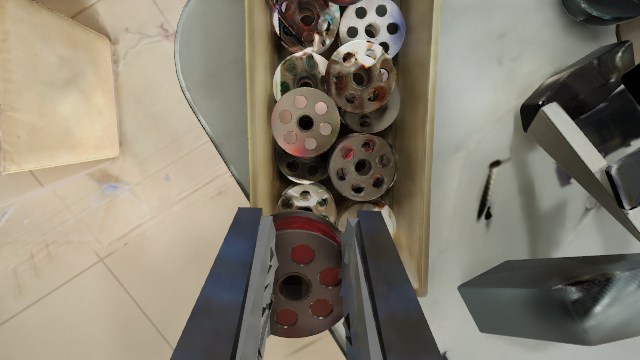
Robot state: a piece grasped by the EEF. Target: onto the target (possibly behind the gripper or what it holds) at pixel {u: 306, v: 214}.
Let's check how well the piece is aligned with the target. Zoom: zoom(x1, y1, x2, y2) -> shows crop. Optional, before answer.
zoom(210, 90, 480, 360)
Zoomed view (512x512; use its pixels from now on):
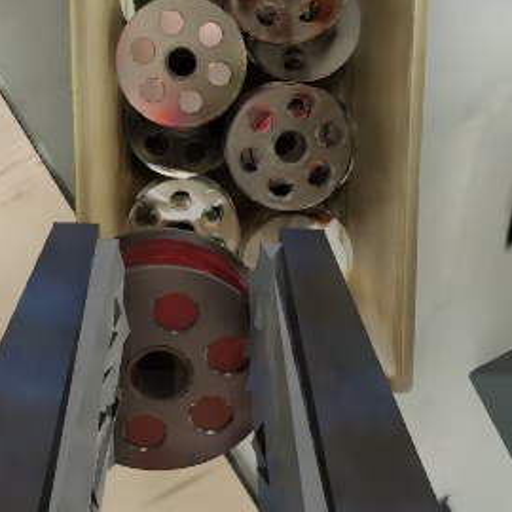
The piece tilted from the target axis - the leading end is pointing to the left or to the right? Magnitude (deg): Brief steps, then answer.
Leading end at [162, 322]
10 mm back along its center line: [159, 369]
If it were straight, that would be at [159, 358]
The difference has a component of 0.1 px to the right
At about 8.96 px/mm, that's 0.1 / 8.96 = 0.0 mm
Its rear end leans asin(0.0 / 10) = 0° that way
Final answer: 0°
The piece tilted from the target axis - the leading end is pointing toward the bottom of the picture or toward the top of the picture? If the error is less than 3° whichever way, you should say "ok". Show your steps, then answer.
Leading end at [162, 322]
10 mm back along its center line: [159, 369]
If it were straight, that would be at [159, 358]
The difference has a component of 11.5 px toward the bottom of the picture
At about 8.36 px/mm, that's 11.5 / 8.36 = 1.4 mm
Its rear end leans asin(1.4 / 10) = 8° that way, so its leading end points toward the top of the picture
Final answer: up
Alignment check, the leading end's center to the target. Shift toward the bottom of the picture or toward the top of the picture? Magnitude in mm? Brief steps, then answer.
Leading end at [162, 322], target at [182, 235]
Gap along the axis ≈ 62.4 mm
Pushed straight on, it lands at [172, 210]
Its miss has a component of 25.8 px toward the top of the picture
Scale that way ≈ 4.36 px/mm
Offset = 25.8 / 4.36 = 5.9 mm
Final answer: down, 5.9 mm
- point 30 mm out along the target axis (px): [182, 280]
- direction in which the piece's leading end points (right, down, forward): [-0.04, -0.30, 0.95]
